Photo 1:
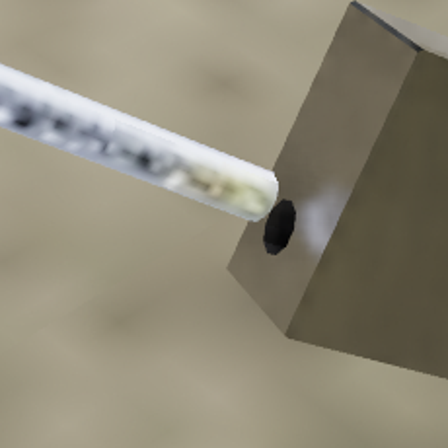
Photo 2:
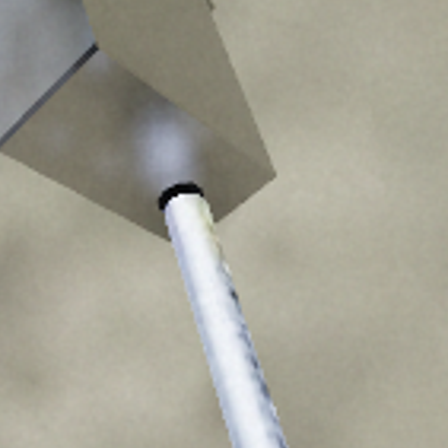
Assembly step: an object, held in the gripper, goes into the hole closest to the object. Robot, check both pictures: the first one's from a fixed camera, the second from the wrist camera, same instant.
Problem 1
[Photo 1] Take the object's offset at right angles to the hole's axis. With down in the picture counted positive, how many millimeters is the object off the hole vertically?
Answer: -2.8 mm
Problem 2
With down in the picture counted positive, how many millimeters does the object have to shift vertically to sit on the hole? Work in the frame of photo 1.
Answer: 2.8 mm
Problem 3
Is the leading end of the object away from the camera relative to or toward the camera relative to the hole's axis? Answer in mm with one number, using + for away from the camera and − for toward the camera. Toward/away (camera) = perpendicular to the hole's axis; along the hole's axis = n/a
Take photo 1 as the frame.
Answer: -3.0
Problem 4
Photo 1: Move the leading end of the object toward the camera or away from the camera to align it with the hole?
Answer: away
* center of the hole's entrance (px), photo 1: (279, 227)
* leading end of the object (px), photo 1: (264, 197)
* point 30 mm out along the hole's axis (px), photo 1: (53, 159)
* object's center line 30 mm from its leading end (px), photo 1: (40, 111)
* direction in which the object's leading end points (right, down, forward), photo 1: [0.73, 0.33, 0.60]
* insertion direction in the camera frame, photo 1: [0.76, 0.28, 0.58]
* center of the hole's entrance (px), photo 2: (180, 199)
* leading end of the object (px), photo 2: (184, 206)
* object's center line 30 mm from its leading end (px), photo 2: (240, 384)
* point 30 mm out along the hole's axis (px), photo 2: (239, 373)
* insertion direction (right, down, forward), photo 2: [-0.27, -0.88, 0.40]
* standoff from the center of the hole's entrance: 4.8 mm
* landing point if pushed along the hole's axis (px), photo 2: (175, 180)
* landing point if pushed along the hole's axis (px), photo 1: (298, 208)
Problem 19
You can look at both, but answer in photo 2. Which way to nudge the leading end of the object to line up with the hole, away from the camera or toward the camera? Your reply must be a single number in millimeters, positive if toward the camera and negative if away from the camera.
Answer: -4.1
